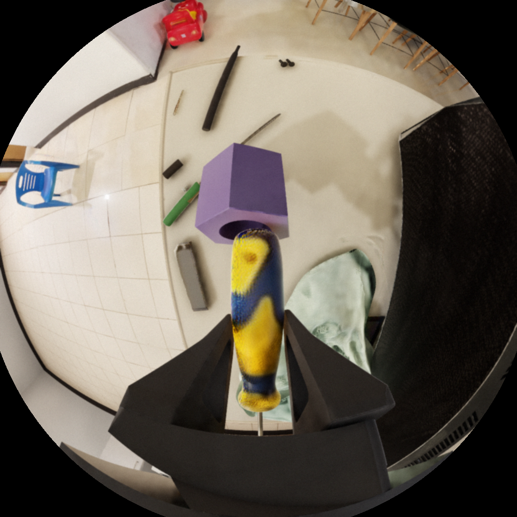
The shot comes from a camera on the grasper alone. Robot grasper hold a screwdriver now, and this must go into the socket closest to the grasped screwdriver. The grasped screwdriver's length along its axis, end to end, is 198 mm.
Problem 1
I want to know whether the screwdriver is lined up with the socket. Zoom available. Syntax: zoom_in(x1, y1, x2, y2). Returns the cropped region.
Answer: zoom_in(150, 220, 430, 500)
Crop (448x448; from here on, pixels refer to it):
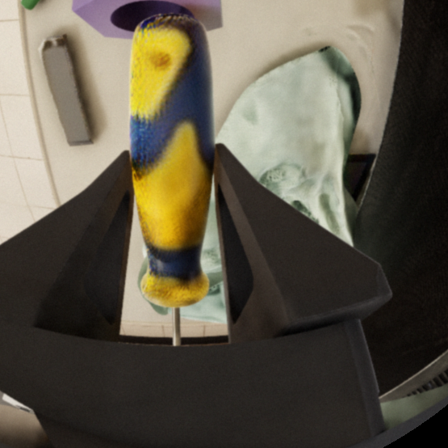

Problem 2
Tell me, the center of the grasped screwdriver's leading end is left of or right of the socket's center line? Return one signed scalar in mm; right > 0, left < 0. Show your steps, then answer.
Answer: Leading end at (170, 19), socket at (152, 19)
Gap along the axis ≈ 1.3 mm
Pushed straight in, it lands at (170, 16)
Its miss has a component of 17.8 px right
Scale that way ≈ 2.62 px/mm
Offset = 17.8 / 2.62 = 6.8 mm
Answer: 6.8

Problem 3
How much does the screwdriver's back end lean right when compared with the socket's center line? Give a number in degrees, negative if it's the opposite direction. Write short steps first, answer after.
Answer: Leading end at (170, 19)
50 mm back along its center line: (173, 155)
If it were straight, that would be at (172, 156)
The difference has a component of 0.9 px right
At about 2.85 px/mm, that's 0.9 / 2.85 = 0.3 mm
Its back end leans asin(0.3 / 50) = 0° that way
Answer: 0

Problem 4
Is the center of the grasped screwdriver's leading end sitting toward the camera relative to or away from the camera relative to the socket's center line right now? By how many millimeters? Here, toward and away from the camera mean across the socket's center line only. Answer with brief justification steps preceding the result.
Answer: Leading end at (170, 19), socket at (152, 19)
Gap along the axis ≈ 1.3 mm
Pushed straight in, it lands at (170, 16)
Its miss has a component of 2.4 px toward the camera
Scale that way ≈ 1.0 px/mm
Offset = 2.4 / 1.0 = 2.4 mm
Answer: Toward, 2.4 mm

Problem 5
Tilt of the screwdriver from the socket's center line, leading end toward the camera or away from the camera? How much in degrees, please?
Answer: Toward, 4°

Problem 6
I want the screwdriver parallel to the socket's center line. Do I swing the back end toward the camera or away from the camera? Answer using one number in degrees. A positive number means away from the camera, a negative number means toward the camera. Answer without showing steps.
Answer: -4

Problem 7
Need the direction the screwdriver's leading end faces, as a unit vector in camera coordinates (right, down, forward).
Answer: [-0.02, -0.98, 0.17]

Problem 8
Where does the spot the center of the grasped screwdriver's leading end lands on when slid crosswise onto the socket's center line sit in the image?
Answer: (152, 22)
